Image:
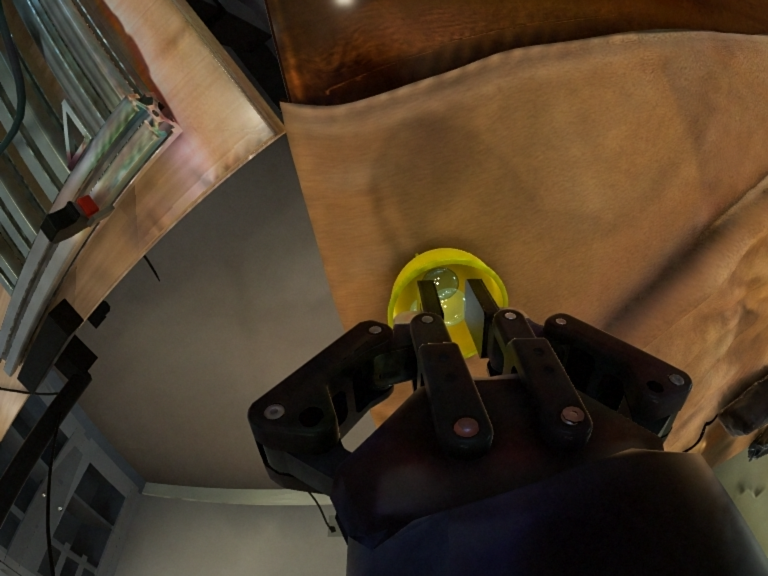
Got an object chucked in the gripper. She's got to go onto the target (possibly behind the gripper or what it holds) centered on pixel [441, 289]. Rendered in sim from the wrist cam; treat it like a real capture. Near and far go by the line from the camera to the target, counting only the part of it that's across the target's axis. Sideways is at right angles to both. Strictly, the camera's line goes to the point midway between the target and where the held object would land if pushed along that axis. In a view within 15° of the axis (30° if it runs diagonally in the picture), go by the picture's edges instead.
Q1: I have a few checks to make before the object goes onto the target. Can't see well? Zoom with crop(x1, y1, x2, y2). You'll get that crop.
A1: crop(390, 230, 490, 330)
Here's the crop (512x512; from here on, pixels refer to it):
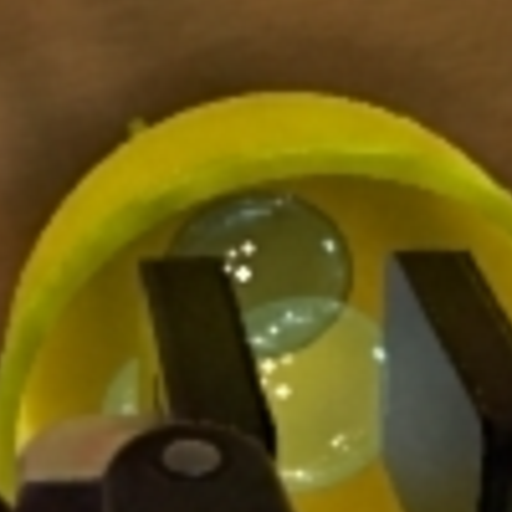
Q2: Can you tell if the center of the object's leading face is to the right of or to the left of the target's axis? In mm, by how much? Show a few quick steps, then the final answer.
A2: Leading end at (294, 383), target at (266, 305)
Gap along the axis ≈ 15.9 mm
Pushed straight on, it lands at (267, 303)
Its miss has a component of 1.6 px to the right
Scale that way ≈ 9.65 px/mm
Offset = 1.6 / 9.65 = 0.2 mm
Answer: Right, 0.2 mm
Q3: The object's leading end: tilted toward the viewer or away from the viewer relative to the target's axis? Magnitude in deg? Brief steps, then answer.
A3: If it were straight, the object would be seen about 33° from end-on
It's seen about 30° from end-on
Its back end leans 33 - 30 = 3° toward the viewer, so its leading end points away from the viewer
Answer: Away, 3°
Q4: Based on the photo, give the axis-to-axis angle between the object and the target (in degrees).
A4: 3°
